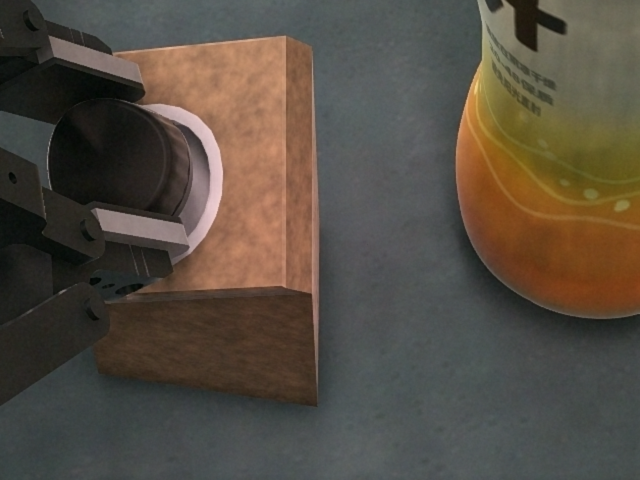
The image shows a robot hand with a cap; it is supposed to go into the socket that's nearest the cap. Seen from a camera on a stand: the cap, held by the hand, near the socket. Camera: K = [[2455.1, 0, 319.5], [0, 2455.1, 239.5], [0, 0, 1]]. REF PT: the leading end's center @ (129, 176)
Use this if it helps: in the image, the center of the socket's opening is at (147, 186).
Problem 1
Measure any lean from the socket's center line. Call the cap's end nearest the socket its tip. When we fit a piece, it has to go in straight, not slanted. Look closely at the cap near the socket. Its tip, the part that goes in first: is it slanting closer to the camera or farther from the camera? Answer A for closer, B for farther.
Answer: B

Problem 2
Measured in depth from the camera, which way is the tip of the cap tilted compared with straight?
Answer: Away from the camera

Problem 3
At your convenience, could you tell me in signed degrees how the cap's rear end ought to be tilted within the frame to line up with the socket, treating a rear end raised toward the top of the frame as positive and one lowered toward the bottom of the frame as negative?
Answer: -6°

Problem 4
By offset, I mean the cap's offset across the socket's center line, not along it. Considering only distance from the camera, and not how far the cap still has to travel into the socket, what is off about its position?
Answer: It is too far from the camera

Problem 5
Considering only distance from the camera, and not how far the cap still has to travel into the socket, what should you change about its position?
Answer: Move it closer to the camera

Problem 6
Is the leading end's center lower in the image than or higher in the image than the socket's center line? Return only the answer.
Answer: Higher

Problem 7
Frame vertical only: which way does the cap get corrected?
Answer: Toward the bottom
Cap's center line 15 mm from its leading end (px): (107, 163)
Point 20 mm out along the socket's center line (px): (102, 174)
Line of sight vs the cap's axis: 23 deg
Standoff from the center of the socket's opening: 6.1 mm
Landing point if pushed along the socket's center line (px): (142, 180)
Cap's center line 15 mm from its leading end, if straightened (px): (95, 167)
